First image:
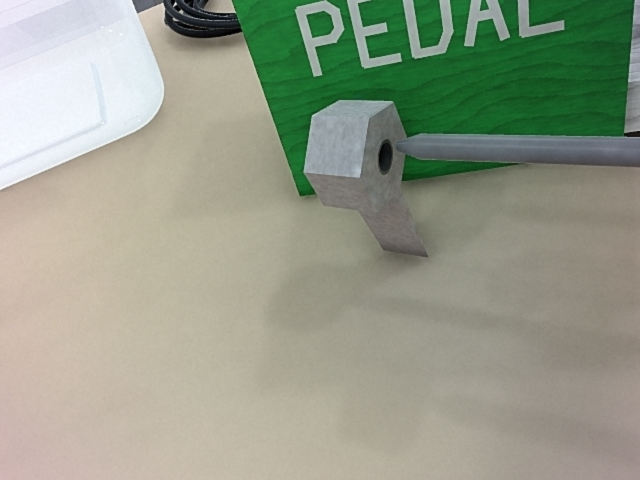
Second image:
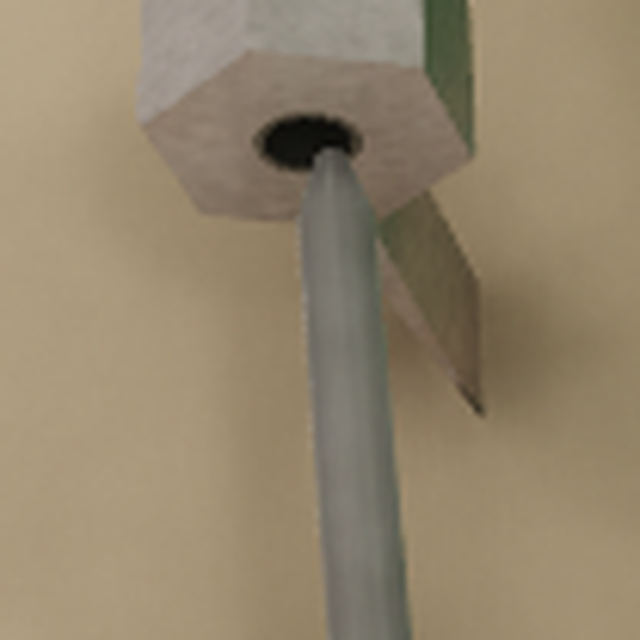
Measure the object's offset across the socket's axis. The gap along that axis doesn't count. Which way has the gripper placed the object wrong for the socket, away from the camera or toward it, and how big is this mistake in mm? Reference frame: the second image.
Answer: Toward the camera, 2 mm.
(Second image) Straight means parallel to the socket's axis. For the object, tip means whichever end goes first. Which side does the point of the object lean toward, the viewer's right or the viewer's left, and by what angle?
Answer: The viewer's left, 3°
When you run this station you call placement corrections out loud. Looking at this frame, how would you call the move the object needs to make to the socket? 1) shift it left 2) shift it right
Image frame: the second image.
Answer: 1
